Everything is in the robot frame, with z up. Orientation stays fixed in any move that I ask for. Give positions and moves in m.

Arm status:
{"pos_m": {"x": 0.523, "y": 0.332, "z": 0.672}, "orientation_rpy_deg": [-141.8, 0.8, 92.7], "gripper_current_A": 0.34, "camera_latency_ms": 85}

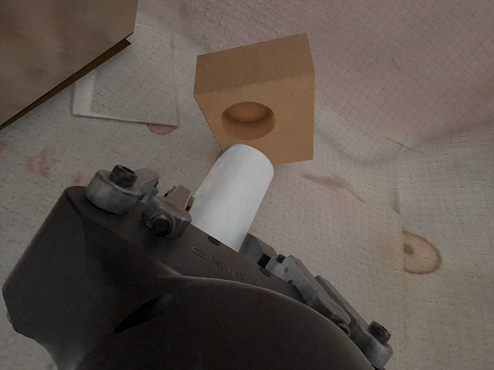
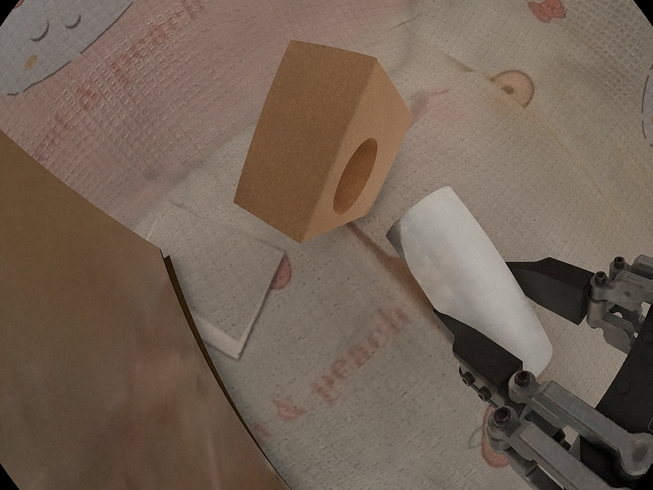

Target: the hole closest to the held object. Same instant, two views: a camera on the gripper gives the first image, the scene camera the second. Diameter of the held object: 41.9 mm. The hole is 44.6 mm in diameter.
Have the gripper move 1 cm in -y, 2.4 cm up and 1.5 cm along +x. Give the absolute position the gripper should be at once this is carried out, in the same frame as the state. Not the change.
{"x": 0.538, "y": 0.322, "z": 0.696}
